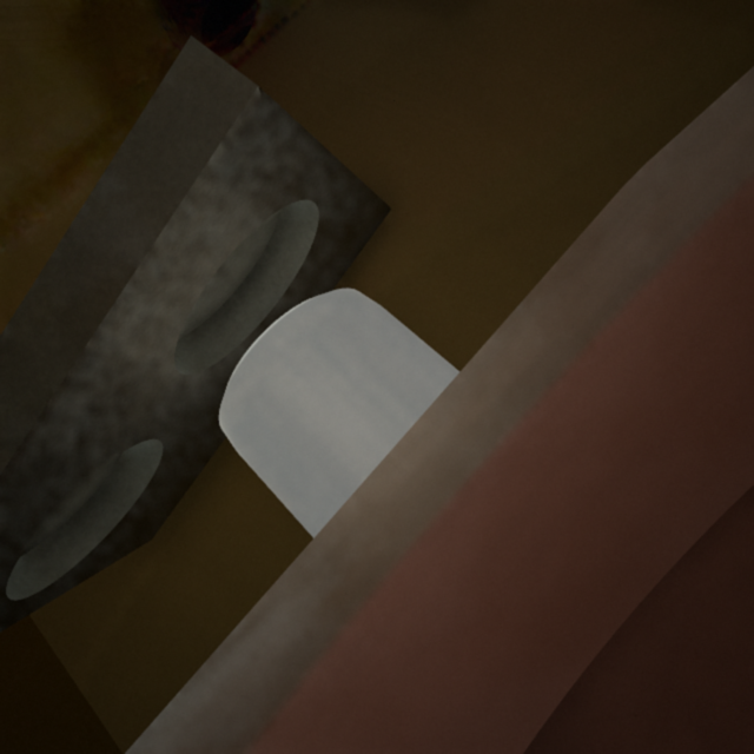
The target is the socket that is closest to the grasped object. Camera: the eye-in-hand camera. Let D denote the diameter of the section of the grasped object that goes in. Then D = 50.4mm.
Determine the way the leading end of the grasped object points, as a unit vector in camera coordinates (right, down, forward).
[-0.70, -0.65, 0.30]
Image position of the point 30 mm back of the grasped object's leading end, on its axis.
[370, 437]
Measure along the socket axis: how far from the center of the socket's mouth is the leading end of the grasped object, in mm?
15.3 mm
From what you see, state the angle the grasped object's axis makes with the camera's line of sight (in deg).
67°
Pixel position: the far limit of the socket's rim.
[272, 309]
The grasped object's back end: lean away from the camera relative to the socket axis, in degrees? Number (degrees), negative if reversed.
-12
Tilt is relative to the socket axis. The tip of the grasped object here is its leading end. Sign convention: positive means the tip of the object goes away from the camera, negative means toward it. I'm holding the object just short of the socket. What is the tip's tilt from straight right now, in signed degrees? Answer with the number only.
12
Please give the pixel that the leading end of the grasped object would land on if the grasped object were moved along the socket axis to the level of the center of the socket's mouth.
[241, 320]
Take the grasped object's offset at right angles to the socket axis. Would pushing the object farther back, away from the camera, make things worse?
Yes
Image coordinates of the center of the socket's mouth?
[250, 290]
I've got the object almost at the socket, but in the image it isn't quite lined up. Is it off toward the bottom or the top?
bottom
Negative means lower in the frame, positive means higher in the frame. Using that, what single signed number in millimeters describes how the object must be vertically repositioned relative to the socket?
+7.2 mm
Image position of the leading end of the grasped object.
[288, 357]
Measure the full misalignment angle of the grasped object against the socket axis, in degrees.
13°
